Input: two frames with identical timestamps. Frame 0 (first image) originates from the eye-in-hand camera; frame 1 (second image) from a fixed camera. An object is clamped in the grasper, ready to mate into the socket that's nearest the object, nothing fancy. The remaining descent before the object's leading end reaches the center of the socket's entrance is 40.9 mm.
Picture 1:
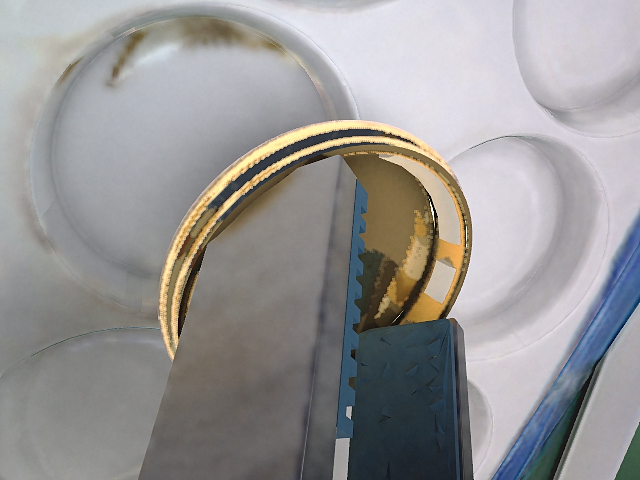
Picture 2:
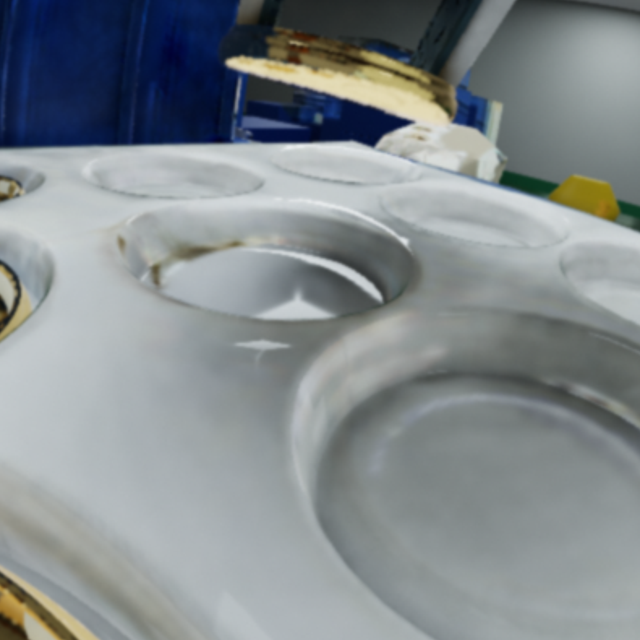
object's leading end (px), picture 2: (332, 96)
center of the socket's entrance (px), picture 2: (268, 240)
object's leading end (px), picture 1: (316, 268)
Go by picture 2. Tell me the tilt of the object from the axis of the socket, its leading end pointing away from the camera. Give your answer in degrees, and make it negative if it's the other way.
-1.6
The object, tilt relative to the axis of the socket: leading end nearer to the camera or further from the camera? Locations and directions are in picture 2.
nearer
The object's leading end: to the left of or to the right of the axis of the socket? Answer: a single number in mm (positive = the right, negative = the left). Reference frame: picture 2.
12.7
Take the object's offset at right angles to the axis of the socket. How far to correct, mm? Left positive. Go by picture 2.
12.7 mm
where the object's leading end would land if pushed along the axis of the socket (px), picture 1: (263, 198)
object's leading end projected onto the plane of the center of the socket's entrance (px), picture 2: (313, 236)
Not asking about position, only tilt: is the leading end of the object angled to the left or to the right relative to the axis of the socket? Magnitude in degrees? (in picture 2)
left, 7.7°
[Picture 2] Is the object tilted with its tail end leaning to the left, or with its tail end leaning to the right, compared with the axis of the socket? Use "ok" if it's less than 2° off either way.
right
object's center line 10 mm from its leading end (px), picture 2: (342, 61)
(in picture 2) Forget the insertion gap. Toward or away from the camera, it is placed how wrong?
Too far away from the camera
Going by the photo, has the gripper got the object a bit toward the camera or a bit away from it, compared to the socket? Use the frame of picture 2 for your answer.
A bit away from the camera, 7.0 mm.
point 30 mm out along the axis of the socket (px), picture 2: (279, 132)
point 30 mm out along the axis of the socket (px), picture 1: (242, 226)
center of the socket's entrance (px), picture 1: (214, 178)
